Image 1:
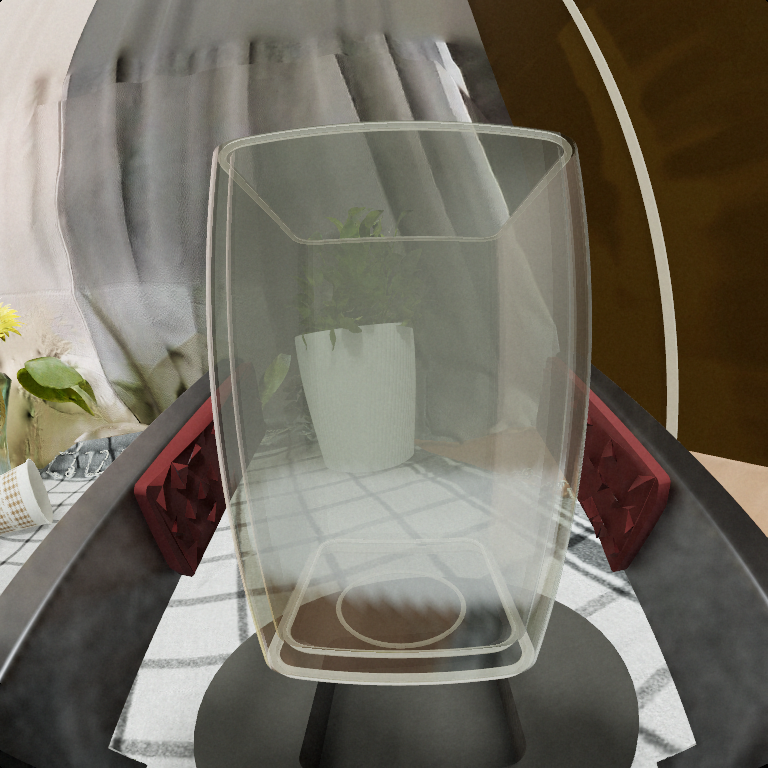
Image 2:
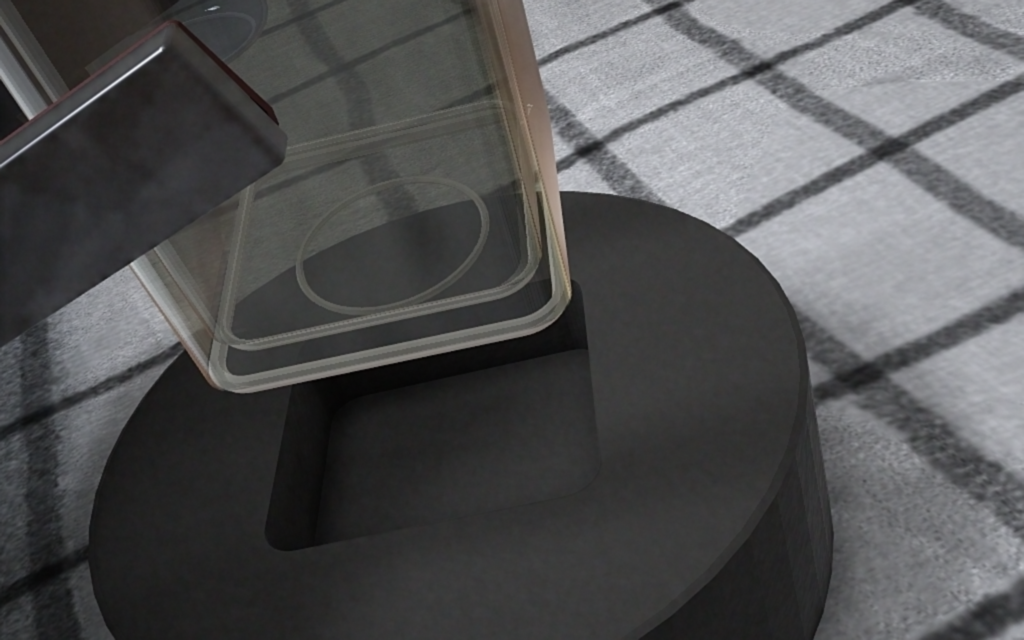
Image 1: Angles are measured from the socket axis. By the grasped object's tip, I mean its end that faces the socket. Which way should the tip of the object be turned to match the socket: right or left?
Right

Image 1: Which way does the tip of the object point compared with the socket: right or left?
Left

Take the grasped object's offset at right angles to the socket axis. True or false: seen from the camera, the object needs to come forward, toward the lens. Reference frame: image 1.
True

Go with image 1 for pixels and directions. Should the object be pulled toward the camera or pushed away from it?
pulled

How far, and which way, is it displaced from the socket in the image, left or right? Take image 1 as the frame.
0.7 mm right

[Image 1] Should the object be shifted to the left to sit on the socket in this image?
Yes

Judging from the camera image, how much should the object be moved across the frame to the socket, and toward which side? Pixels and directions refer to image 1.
0.7 mm toward the left
